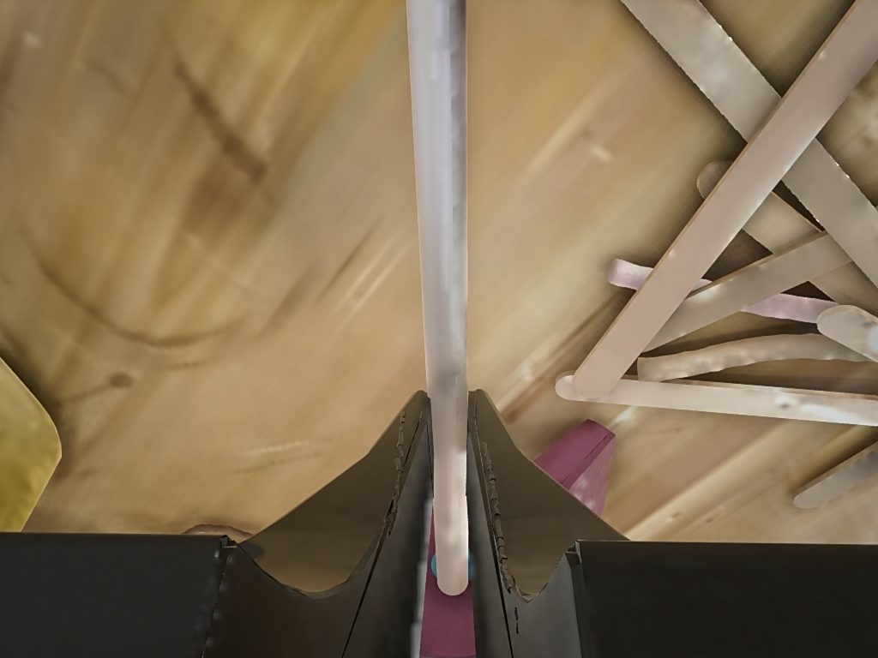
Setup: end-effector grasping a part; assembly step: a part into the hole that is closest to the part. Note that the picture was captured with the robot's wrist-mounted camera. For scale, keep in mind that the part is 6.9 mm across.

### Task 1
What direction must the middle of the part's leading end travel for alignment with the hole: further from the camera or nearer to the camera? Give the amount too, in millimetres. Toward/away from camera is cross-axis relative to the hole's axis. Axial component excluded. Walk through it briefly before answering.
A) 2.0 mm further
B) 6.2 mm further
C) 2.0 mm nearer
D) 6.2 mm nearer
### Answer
Leading end at (452, 581), hole at (454, 564)
Gap along the axis ≈ 2.3 mm
Pushed straight in, it lands at (452, 587)
Its miss has a component of 23.4 px nearer to the camera
Scale that way ≈ 3.78 px/mm
Offset = 23.4 / 3.78 = 6.2 mm
So: B

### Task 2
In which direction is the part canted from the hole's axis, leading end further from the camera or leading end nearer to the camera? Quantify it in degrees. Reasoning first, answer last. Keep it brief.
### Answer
If it were straight, the part would be seen about 33° from end-on
It's seen about 29° from end-on
Its back end leans 33 - 29 = 4° nearer to the camera, so its leading end points further from the camera
So: further, 4 degrees
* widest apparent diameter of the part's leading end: 31 px
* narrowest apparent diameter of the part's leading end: 28 px
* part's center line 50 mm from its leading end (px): (448, 445)
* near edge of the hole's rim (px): (455, 580)
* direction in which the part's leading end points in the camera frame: [0.03, 0.72, 0.70]
